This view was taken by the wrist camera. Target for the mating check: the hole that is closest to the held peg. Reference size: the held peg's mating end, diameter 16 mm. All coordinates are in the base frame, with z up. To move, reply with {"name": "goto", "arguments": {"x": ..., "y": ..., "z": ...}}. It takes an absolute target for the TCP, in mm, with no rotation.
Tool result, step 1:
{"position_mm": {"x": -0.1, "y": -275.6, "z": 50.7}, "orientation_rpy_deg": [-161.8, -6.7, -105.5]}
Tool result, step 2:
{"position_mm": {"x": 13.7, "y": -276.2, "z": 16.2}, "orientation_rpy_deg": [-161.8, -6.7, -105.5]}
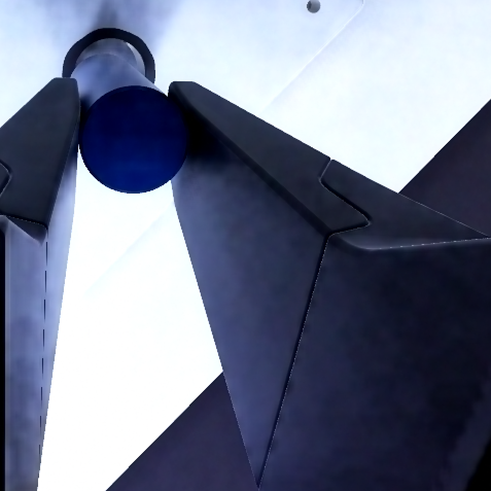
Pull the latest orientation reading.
[-161.8, -6.7, -105.5]
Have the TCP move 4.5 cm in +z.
{"name": "goto", "arguments": {"x": 13.7, "y": -276.2, "z": 61.2}}
